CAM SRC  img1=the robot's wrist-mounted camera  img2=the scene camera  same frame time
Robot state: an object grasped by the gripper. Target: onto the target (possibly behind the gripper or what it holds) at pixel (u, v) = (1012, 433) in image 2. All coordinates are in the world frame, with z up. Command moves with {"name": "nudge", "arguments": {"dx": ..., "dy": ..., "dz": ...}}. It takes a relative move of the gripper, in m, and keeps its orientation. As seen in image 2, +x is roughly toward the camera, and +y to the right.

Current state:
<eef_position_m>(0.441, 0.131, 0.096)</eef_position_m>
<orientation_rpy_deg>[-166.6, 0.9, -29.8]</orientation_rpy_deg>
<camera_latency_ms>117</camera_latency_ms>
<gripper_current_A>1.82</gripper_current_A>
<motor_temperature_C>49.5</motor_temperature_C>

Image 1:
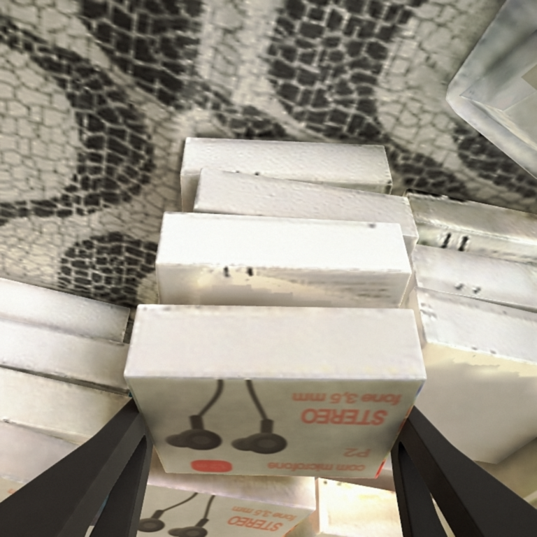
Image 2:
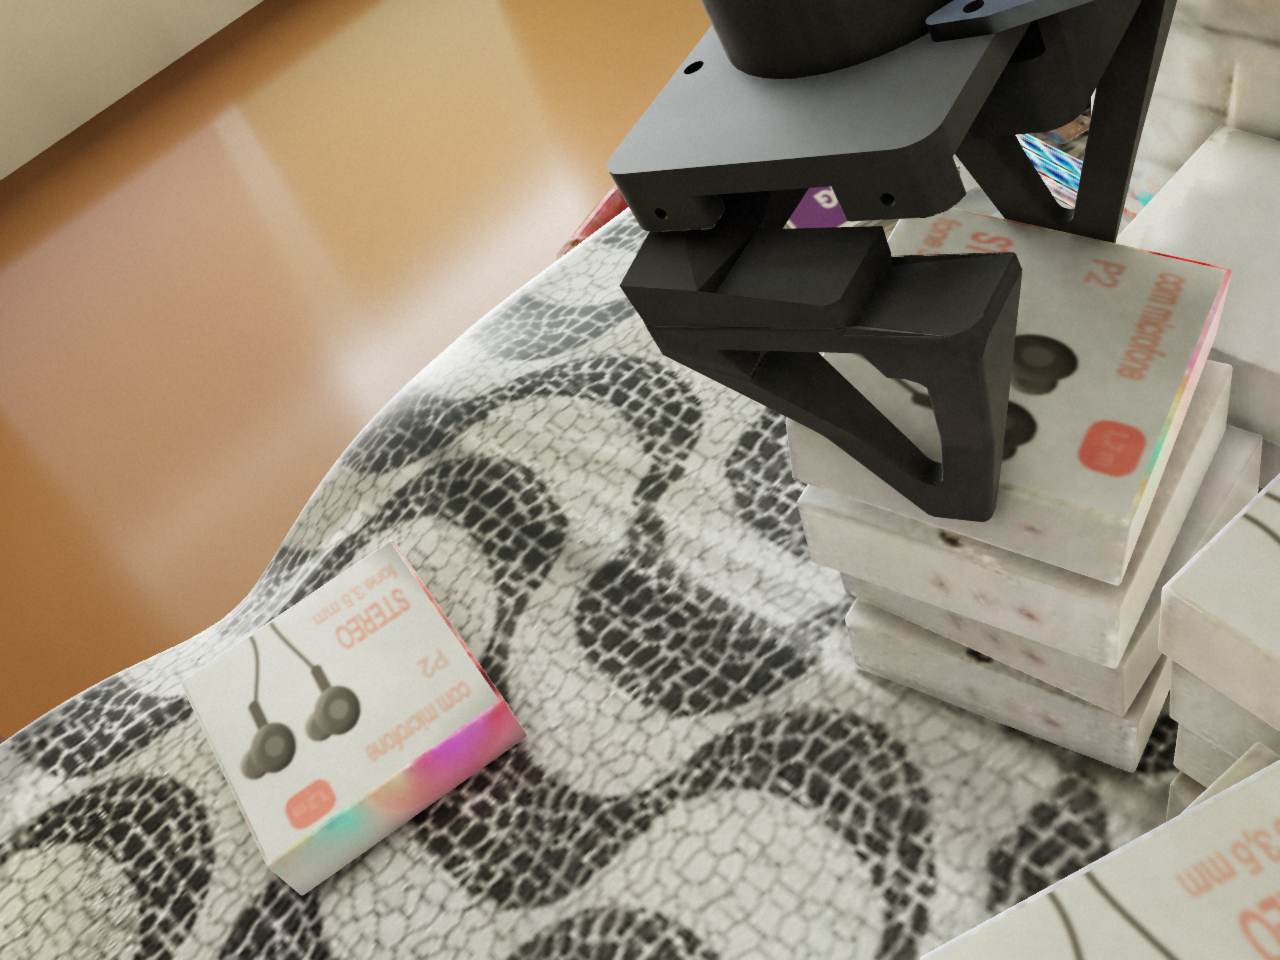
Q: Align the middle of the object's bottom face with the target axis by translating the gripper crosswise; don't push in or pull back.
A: {"name": "nudge", "arguments": {"dx": 0.000, "dy": 0.001, "dz": 0.000}}
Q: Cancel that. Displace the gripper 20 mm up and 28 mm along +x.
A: {"name": "nudge", "arguments": {"dx": 0.028, "dy": 0.000, "dz": 0.020}}
